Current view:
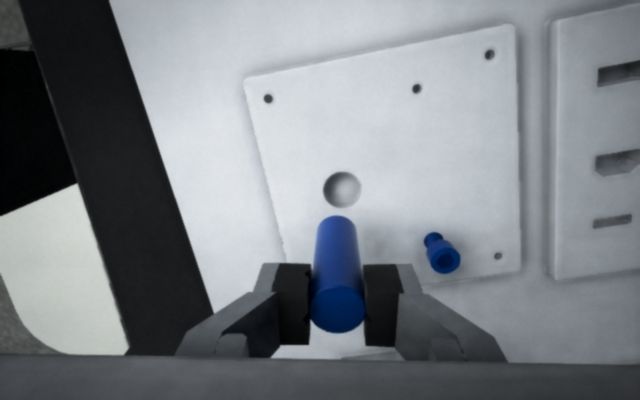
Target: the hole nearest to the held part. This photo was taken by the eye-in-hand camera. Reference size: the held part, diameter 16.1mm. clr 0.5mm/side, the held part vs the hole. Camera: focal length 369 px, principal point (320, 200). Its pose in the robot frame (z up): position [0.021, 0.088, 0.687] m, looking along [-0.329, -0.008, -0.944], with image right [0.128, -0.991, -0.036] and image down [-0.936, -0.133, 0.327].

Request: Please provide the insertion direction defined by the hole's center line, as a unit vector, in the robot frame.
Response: [0.00, 0.00, -1.00]
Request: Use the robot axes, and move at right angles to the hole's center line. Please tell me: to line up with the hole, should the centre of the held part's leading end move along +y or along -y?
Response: -y
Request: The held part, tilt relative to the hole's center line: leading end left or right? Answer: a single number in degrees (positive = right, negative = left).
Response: 0
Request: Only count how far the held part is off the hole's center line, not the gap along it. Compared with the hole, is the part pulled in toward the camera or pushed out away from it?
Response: Pushed out
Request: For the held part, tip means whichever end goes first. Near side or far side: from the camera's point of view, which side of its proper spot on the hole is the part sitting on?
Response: Far side
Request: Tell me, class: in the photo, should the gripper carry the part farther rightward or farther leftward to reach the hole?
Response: It should carry it farther rightward.
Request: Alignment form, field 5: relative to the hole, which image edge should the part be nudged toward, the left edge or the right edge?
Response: Right edge
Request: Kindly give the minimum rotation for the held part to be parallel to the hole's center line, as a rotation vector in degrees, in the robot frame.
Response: [0, 1, 0]
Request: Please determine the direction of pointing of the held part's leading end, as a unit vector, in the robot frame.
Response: [0.03, 0.00, -1.00]
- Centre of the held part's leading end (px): (336, 233)
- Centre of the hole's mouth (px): (342, 190)
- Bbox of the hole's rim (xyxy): [323, 172, 361, 208]
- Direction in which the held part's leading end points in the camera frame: [0.04, -0.35, 0.94]
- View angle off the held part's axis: 26°
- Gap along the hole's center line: 23.6 mm
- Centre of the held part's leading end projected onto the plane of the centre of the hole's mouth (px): (336, 212)
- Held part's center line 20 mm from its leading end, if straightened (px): (337, 257)
